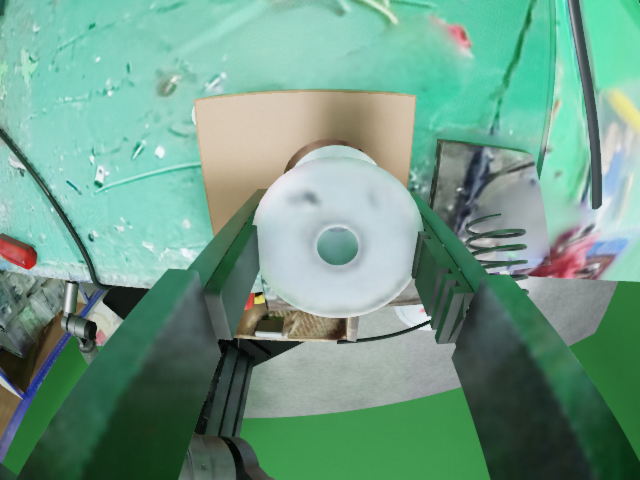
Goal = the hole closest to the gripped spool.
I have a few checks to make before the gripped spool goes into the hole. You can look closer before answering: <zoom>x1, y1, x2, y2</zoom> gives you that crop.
<zoom>180, 110, 450, 380</zoom>
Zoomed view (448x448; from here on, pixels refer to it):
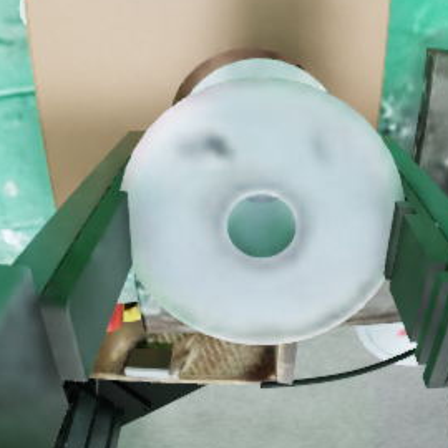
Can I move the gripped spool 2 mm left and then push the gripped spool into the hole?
Not yet. Tilt the gripped spool's tail end 11 degrees farther from the camera, pivoting on its leading end. Then make that move, and push it straight in.
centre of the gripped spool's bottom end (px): (259, 143)
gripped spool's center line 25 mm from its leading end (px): (261, 167)
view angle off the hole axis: 20 degrees
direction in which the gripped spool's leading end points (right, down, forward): [0.04, -0.34, 0.94]
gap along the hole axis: 12 mm
